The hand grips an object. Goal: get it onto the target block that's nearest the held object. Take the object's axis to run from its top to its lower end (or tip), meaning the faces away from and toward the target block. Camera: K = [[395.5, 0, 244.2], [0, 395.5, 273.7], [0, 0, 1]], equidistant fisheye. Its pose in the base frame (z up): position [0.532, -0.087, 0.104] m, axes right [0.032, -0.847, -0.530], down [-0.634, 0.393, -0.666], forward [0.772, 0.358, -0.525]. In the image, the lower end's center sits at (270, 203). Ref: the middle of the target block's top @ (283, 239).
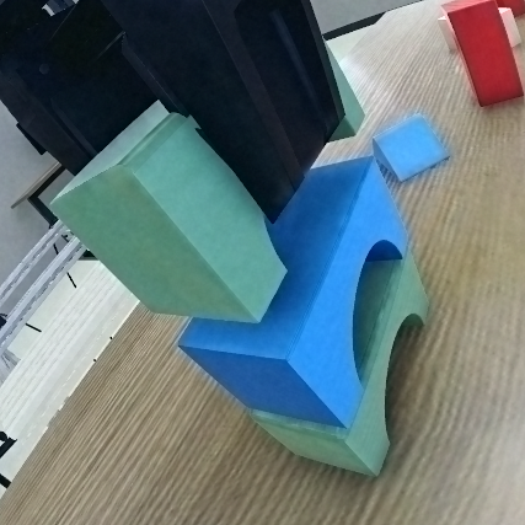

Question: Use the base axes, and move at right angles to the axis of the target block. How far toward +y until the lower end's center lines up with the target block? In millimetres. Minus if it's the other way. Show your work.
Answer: Move to the right ≈ -1.8 mm, along [0.26, -0.96, 0.00]
Move away from the viewer ≈ -1.2 mm, along [0.96, 0.26, 0.00]
y: -1.8 × -0.96 + -1.2 × 0.26 = 1.4 mm
Answer: 1.4

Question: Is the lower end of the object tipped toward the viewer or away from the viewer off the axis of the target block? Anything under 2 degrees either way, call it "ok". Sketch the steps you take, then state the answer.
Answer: Lower end at (270, 203)
10 mm back along its center line: (244, 167)
If it were straight, that would be at (245, 166)
The difference has a component of 0.1 px toward the viewer
At about 1.61 px/mm, that's 0.1 / 1.61 = 0.1 mm
Its top leans asin(0.1 / 10) = 1° that way, so its lower end points away from the viewer
Answer: ok

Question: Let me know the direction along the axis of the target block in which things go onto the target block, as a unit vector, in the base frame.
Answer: [0.00, 0.00, -1.00]

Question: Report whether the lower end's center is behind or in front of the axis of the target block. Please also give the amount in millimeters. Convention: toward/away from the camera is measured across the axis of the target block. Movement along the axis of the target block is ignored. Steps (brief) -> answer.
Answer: Lower end at (270, 203), target block at (283, 239)
Gap along the axis ≈ 8.6 mm
Pushed straight on, it lands at (289, 232)
Its miss has a component of 2.7 px away from the viewer
Scale that way ≈ 2.3 px/mm
Offset = 2.7 / 2.3 = 1.2 mm
Answer: Behind, 1.2 mm

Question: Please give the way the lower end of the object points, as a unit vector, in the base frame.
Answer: [0.01, -0.01, -1.00]

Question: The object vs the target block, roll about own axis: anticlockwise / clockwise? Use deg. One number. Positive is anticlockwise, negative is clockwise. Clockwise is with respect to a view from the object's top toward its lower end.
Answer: -2

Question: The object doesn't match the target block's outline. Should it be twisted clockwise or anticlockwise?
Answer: anticlockwise

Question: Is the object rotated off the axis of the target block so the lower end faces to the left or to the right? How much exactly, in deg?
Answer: Right, 1 degree

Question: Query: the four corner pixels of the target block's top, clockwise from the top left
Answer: (280, 173), (374, 151), (287, 361), (173, 345)

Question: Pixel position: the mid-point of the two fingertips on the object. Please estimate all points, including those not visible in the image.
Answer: (242, 187)

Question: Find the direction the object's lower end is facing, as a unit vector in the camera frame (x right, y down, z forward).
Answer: [0.54, 0.66, 0.53]
